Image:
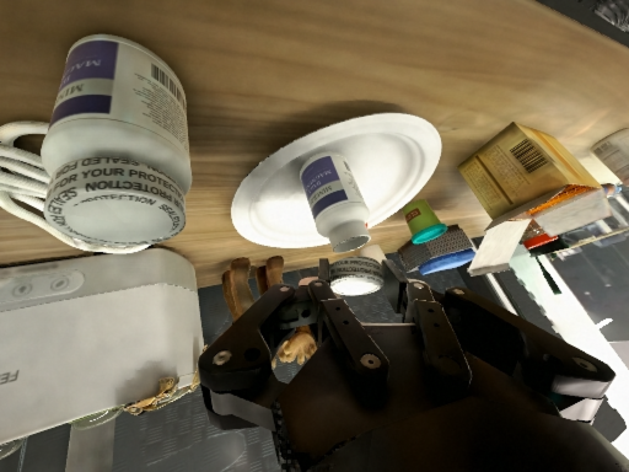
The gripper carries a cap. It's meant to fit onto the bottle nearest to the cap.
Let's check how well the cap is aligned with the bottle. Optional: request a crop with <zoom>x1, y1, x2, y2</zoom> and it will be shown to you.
<zoom>270, 190, 400, 320</zoom>
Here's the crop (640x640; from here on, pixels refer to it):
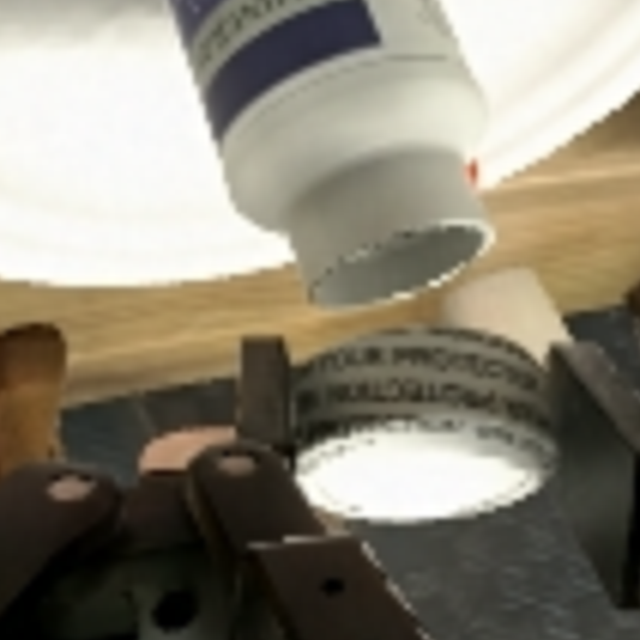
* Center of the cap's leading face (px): (411, 381)
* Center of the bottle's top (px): (400, 269)
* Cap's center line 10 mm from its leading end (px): (418, 443)
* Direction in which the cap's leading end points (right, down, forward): [-0.01, -0.83, 0.56]
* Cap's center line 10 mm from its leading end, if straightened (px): (434, 444)
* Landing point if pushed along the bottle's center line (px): (371, 272)

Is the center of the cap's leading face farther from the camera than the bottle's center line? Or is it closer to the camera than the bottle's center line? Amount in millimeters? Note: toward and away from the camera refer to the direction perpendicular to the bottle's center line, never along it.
Can't tell exactly from this view: probably between 14.0 mm closer and 1.0 mm closer. A closer look or another angle would help.

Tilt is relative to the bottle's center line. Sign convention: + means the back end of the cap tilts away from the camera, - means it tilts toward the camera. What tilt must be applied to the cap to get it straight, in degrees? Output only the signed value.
+14

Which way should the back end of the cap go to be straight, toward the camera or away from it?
Away from the camera, by 14°.
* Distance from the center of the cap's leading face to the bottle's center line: 5.8 mm
